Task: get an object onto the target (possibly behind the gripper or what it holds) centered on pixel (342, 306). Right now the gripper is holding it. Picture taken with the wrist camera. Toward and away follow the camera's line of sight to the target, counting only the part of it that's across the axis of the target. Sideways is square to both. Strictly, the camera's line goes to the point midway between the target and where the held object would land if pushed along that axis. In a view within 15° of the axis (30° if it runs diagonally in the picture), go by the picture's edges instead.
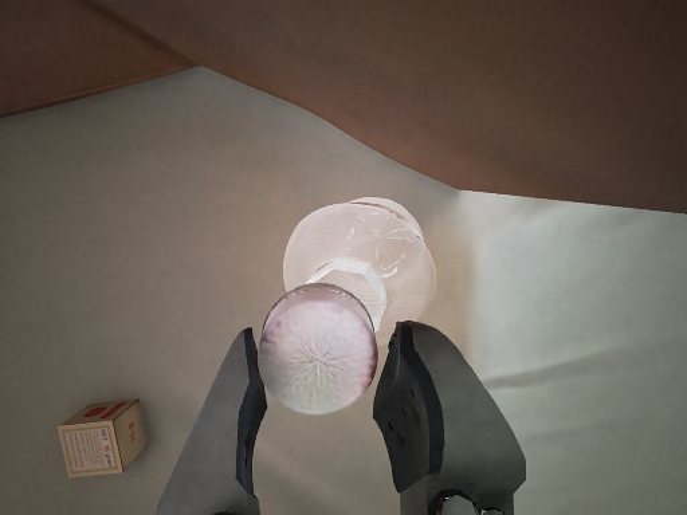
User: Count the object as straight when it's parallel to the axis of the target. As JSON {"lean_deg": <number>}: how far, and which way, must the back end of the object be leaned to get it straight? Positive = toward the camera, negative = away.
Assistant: {"lean_deg": -4.6}
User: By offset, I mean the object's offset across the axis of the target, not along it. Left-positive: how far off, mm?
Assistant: 2 mm
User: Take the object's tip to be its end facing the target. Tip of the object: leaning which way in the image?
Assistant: Left
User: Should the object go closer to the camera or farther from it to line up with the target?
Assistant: Closer
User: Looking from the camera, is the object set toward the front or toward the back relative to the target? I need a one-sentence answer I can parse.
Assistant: It is set toward the back.
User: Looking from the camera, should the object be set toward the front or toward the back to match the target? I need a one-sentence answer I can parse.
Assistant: It should be set toward the front.
